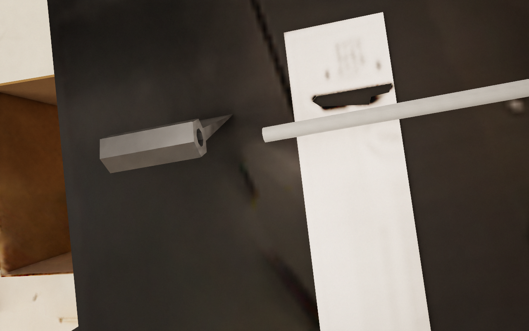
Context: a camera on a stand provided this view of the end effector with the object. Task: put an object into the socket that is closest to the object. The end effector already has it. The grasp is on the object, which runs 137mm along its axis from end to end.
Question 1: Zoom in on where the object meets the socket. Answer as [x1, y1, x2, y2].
[170, 0, 400, 230]
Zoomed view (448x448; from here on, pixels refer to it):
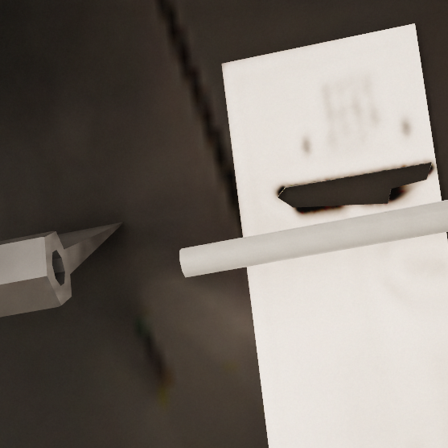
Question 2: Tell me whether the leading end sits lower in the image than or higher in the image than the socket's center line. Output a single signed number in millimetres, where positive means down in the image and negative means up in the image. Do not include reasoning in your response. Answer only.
2.9
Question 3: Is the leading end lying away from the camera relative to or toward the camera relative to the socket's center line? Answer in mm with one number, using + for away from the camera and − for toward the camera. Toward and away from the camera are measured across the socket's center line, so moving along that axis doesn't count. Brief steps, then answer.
Leading end at (183, 263), socket at (58, 267)
Gap along the axis ≈ 22.8 mm
Pushed straight in, it lands at (44, 288)
Its miss has a component of 18.0 px toward the camera
Scale that way ≈ 1.95 px/mm
Offset = 18.0 / 1.95 = 9.2 mm
So: -9.2
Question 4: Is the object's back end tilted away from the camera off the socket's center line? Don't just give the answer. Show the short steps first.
If it were straight, the object would be seen about 81° from end-on
It's seen about 77° from end-on
Its back end leans 81 - 77 = 4° toward the camera, so its leading end points away from the camera
So: no
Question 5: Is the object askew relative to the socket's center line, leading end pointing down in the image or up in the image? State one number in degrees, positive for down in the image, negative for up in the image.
0
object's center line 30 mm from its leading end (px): (381, 227)
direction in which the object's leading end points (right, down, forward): [-0.96, 0.15, 0.23]
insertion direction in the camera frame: [-0.97, 0.16, 0.16]
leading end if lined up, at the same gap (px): (188, 243)
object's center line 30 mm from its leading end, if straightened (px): (380, 227)
